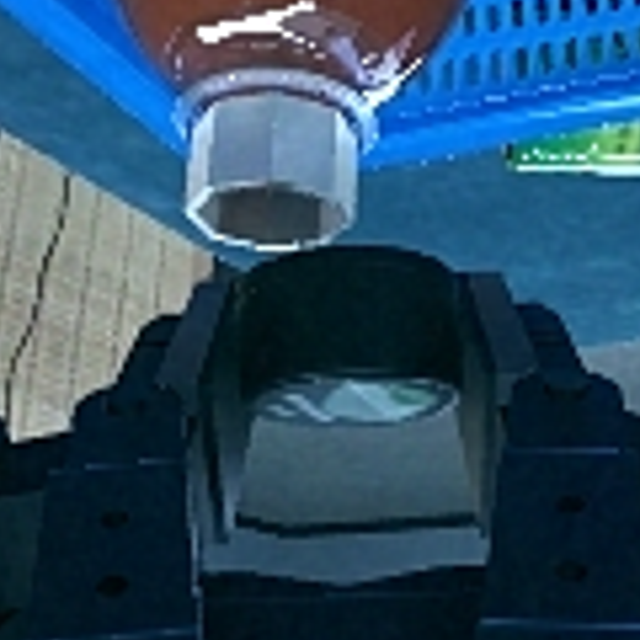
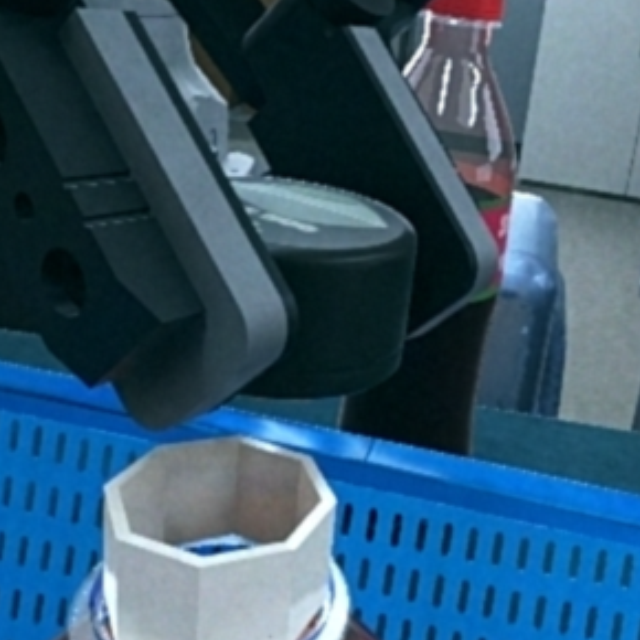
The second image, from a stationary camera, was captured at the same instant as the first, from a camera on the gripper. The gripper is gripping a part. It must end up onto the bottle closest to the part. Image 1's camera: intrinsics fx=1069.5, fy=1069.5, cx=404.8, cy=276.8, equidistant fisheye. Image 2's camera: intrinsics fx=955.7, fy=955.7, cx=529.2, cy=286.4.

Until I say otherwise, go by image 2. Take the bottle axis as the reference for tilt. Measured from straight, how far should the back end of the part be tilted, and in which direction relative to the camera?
2°, toward the camera
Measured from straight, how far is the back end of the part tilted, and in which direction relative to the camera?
2°, away from the camera
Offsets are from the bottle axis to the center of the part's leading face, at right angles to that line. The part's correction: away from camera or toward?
Toward the camera.
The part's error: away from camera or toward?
Away from the camera.
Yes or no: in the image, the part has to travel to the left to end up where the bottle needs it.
Yes
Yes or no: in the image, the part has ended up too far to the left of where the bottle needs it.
No
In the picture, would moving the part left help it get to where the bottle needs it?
Yes
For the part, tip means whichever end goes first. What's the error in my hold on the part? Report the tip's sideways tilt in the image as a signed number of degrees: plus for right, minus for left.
-3°
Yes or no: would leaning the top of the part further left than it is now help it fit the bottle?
yes
